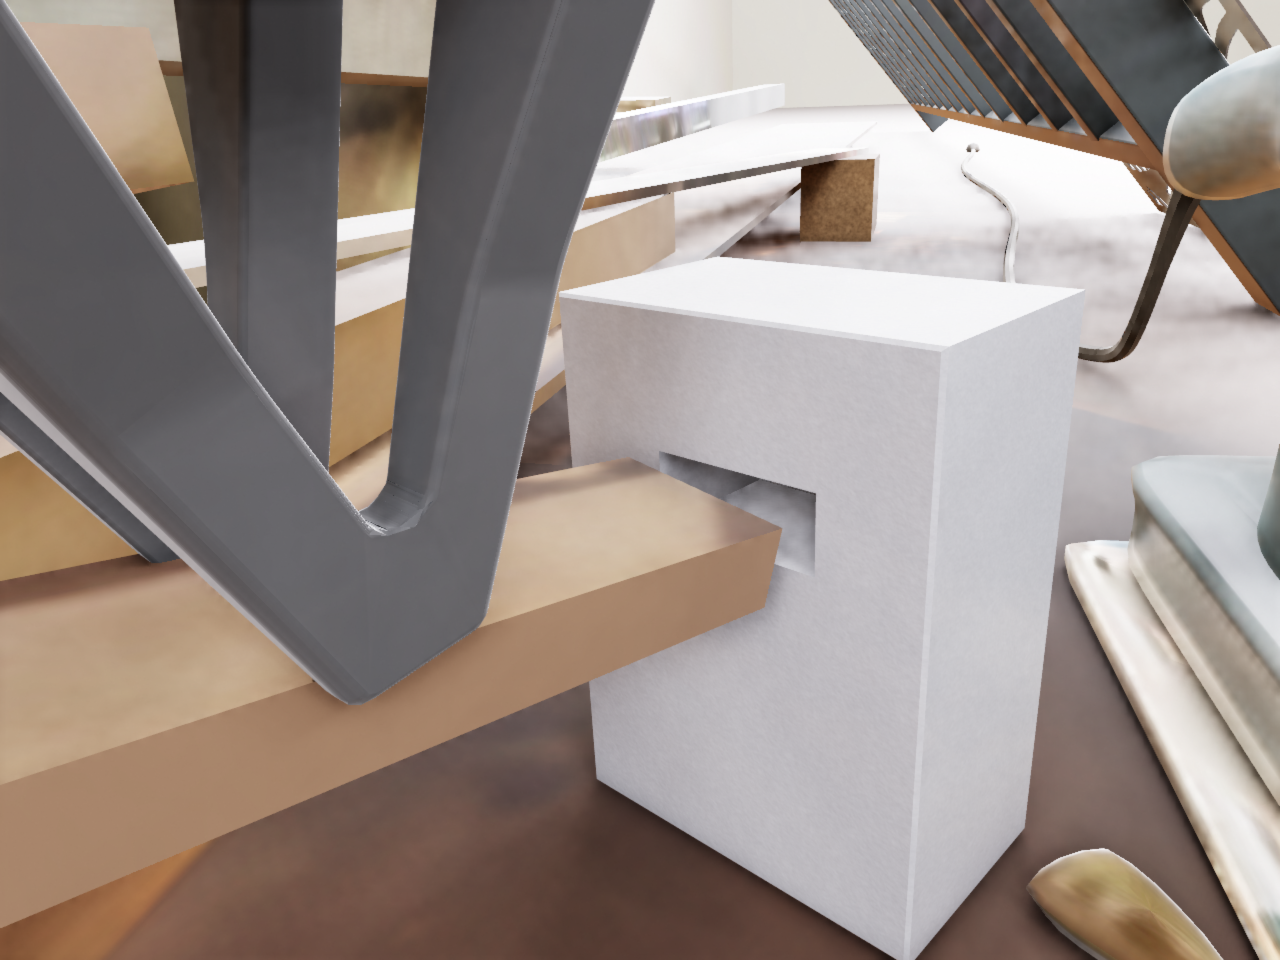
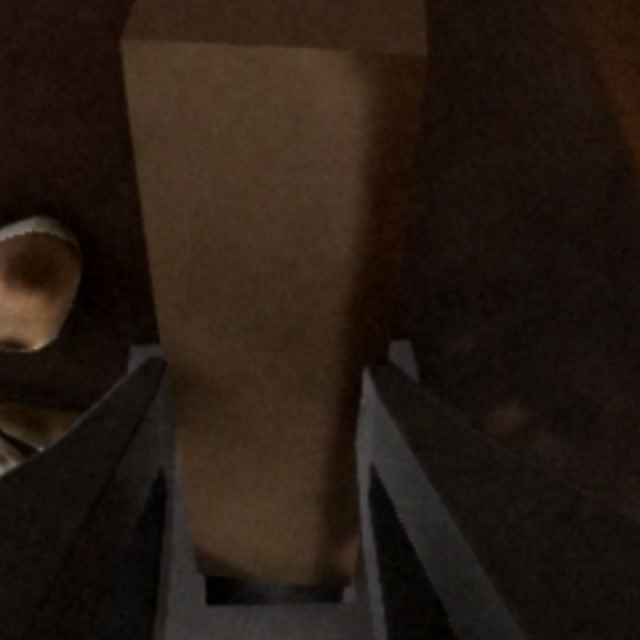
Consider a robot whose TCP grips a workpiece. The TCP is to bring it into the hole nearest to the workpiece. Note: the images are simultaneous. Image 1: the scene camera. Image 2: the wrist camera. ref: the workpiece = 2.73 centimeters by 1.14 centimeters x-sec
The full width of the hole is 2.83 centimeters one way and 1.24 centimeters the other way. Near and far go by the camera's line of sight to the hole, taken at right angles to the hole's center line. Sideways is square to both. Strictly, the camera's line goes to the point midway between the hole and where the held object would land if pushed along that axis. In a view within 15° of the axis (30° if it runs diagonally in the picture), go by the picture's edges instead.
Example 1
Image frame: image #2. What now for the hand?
Swing the workpiece's back end 9 deg away from the camera, pivoting on its leading end. Twist it 8 deg counterclockwise, as seen from its back end. Move the workpiece 1 mm away from the camera. Then slide it straight in.
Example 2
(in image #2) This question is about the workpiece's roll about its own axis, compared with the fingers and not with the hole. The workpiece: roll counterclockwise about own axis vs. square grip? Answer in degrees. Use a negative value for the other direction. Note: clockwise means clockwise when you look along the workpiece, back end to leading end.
-7
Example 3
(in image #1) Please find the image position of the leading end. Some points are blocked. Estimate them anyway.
(693, 528)
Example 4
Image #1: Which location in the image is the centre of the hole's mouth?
(732, 510)
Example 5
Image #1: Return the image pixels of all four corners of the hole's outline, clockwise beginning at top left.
(658, 450), (816, 493), (814, 577), (662, 525)
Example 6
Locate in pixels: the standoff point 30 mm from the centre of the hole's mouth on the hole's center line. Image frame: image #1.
(579, 586)
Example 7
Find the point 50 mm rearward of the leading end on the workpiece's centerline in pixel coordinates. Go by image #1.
(378, 621)
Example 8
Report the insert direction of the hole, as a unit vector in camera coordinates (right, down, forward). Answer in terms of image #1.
[0.69, -0.29, 0.66]
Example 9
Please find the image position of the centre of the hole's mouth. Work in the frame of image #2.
(277, 577)
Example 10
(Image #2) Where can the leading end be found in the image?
(277, 553)
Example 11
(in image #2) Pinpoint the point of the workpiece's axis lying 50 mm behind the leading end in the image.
(277, 399)
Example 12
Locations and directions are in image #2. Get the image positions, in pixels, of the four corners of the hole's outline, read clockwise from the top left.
(202, 551), (350, 547), (356, 601), (201, 606)
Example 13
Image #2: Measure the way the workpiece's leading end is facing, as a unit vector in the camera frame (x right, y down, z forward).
[0.01, 0.73, 0.68]
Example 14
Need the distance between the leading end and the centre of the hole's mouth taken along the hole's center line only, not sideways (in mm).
9 mm
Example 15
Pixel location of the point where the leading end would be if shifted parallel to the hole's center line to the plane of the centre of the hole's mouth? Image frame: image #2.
(276, 579)
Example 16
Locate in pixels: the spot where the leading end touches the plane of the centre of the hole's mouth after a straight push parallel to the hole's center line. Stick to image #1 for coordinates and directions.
(734, 508)
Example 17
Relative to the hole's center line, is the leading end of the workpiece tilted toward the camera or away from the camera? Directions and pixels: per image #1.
Away
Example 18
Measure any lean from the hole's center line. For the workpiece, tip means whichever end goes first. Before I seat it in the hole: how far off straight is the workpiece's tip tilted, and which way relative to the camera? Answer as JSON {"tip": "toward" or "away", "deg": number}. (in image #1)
{"tip": "away", "deg": 6}
